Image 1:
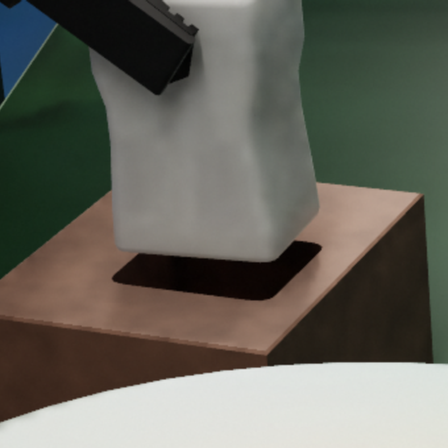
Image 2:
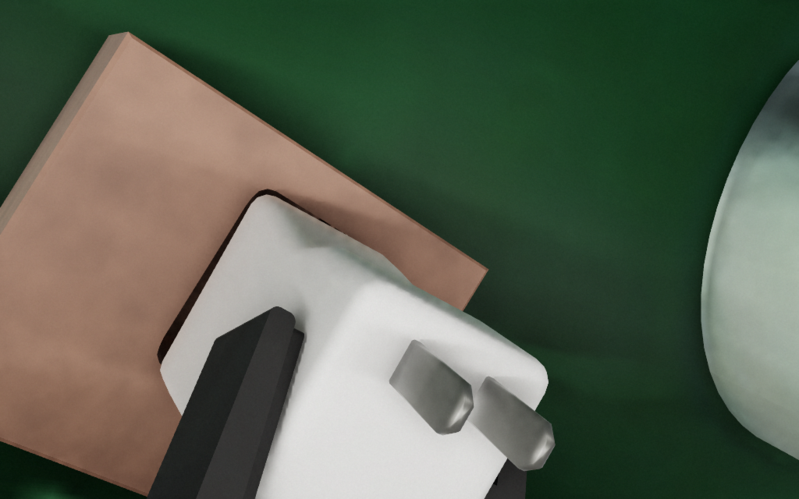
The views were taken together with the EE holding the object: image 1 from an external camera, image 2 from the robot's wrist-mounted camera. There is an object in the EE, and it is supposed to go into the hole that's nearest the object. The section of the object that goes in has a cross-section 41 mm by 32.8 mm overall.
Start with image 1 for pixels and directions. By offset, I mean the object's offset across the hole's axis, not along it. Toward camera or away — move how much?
1.4 mm toward the camera.
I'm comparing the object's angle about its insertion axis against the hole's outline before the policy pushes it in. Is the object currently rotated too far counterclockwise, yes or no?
Yes.
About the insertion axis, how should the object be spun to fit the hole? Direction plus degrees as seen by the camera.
CW 3.0°
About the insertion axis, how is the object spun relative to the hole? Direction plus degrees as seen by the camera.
CCW 3.0°
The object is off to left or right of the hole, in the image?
Right
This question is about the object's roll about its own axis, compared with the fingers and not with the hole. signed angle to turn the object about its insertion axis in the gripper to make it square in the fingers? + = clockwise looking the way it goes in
+2.0°
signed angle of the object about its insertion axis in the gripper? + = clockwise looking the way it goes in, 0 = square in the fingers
-2.0°
